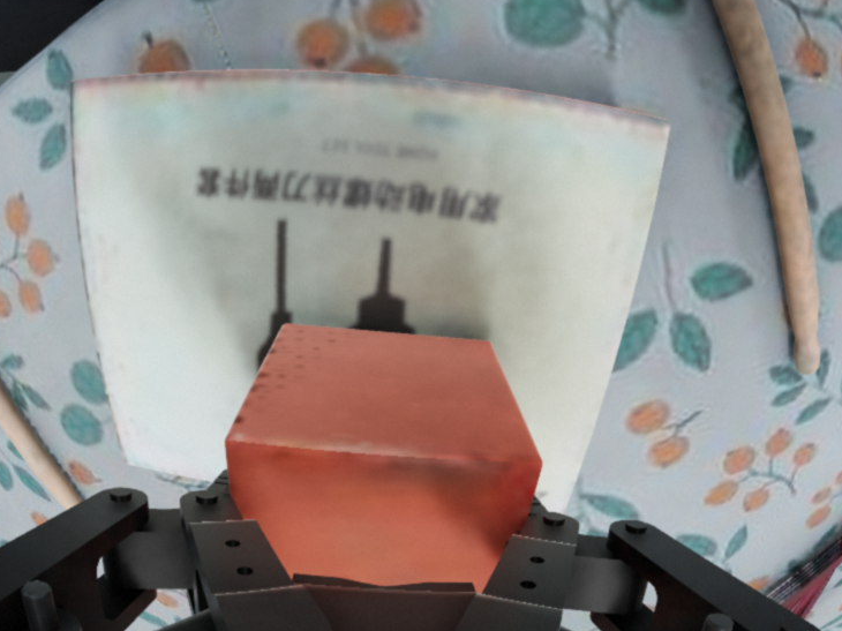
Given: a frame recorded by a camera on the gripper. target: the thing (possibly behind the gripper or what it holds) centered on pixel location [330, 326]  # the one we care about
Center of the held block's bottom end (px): [379, 421]
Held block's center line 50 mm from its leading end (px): [376, 519]
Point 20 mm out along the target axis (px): [317, 354]
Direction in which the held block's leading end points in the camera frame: [-0.08, -0.37, 0.93]
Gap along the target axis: 9.0 mm
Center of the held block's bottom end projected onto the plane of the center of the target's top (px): [382, 407]
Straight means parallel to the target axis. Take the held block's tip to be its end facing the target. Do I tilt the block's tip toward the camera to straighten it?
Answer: Yes.
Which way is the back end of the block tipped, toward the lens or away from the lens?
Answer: Toward the lens
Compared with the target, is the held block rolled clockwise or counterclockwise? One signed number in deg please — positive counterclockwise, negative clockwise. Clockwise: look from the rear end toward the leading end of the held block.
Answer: -1
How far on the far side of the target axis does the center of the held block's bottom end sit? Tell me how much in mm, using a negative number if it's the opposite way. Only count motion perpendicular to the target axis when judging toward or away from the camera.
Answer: 25.5
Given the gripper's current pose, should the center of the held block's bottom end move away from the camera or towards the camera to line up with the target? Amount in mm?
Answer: Towards, 25.5 mm
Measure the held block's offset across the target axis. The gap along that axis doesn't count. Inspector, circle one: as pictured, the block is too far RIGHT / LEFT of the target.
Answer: Right
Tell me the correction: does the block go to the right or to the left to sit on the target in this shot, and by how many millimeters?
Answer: To the left, 25.5 millimeters
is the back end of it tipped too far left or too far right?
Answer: right
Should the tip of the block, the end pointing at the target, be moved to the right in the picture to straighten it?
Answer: Yes
